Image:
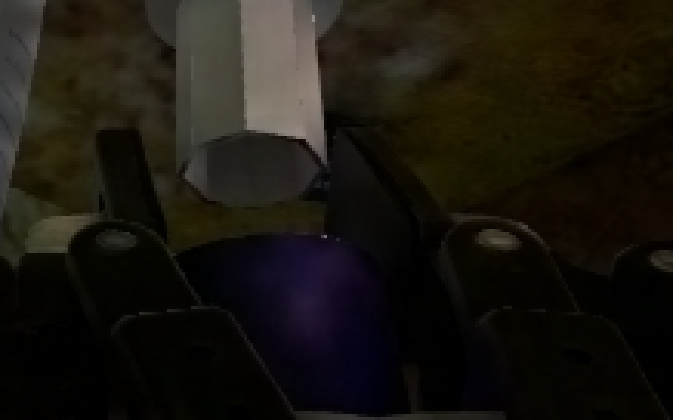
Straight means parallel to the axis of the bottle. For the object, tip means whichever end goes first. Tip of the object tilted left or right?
Left

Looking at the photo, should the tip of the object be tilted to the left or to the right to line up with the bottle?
To the right.

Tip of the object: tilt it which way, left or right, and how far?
4° to the right
